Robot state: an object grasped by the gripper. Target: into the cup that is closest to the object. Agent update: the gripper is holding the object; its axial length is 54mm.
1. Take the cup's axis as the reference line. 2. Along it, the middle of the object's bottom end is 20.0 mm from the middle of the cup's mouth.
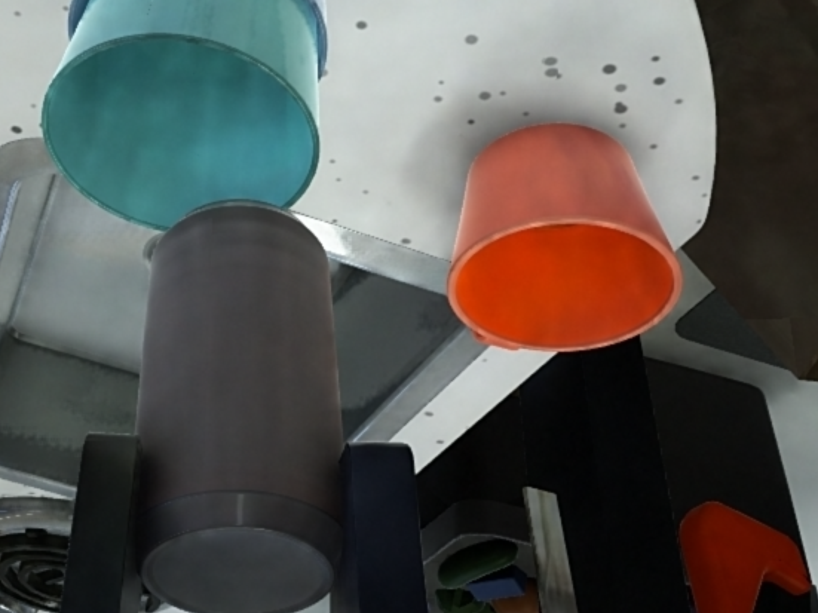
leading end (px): [239, 252]
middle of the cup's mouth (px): [178, 143]
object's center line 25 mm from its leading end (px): [238, 381]
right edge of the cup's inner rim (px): [310, 167]
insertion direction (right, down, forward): [0.15, -0.75, 0.65]
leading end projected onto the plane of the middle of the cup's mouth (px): [252, 161]
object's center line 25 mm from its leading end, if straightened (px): [219, 389]
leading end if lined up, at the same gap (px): [159, 233]
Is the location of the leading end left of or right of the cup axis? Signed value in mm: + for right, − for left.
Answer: 13.0
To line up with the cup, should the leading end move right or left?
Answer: left
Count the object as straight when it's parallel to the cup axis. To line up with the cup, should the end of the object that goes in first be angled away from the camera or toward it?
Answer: toward
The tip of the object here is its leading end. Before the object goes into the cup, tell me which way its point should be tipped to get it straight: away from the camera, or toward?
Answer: Toward
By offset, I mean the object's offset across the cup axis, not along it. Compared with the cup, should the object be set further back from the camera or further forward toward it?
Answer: Further forward
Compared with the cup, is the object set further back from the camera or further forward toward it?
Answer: Further back
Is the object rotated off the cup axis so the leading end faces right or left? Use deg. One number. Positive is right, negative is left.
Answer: -5
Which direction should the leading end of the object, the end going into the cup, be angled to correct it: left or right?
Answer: right
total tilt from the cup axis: 8°
